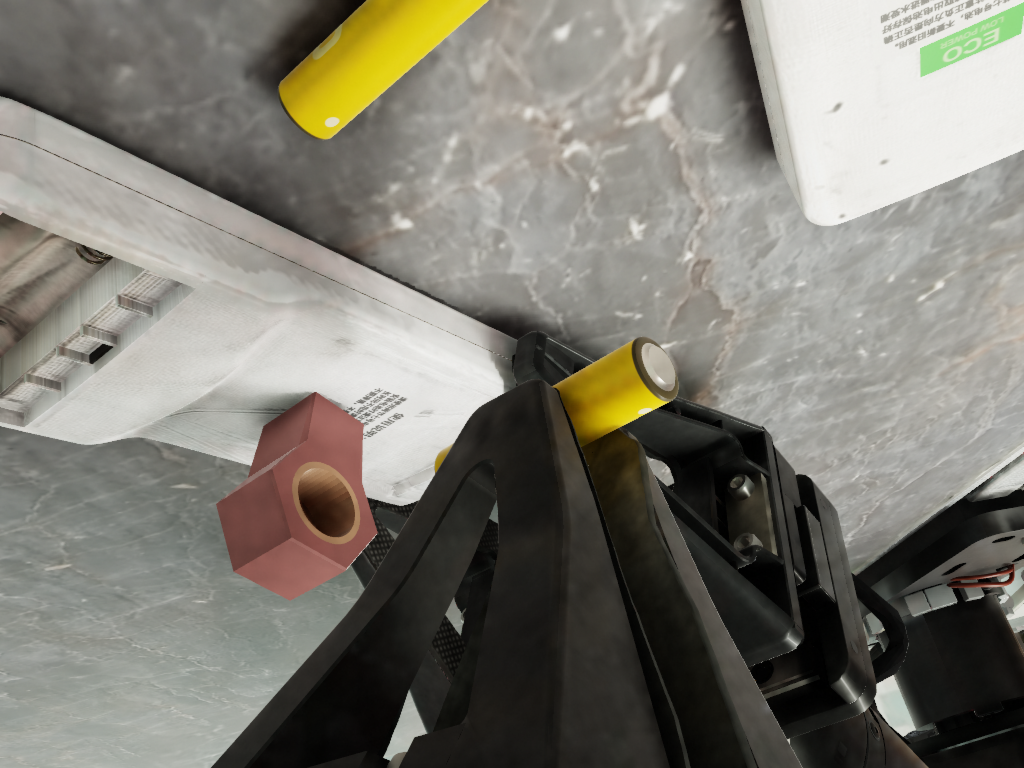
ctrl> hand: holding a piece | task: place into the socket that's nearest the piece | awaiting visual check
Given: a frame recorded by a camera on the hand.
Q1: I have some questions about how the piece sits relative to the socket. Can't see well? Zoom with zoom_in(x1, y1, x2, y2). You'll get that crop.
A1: zoom_in(180, 140, 710, 670)
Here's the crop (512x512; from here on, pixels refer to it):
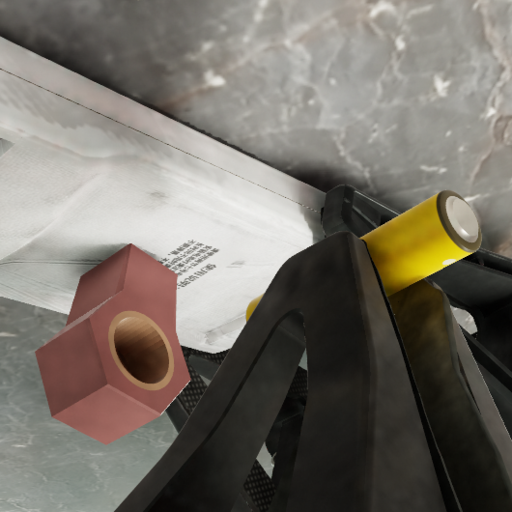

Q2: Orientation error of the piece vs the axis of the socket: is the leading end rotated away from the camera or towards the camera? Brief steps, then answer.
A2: If it were straight, the piece would be seen about 57° from end-on
It's seen about 50° from end-on
Its back end leans 57 - 50 = 7° towards the camera, so its leading end points away from the camera
So: Away

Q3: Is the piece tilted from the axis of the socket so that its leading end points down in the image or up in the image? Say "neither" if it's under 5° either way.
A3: neither
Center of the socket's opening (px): (142, 350)
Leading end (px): (262, 327)
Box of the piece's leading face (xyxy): [240, 300, 283, 355]
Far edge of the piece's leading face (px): (278, 318)
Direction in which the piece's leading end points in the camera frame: [-0.71, 0.42, 0.56]
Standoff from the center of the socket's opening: 25.4 mm
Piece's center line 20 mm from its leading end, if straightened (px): (353, 276)
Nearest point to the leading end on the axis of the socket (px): (242, 290)
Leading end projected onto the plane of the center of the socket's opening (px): (160, 384)
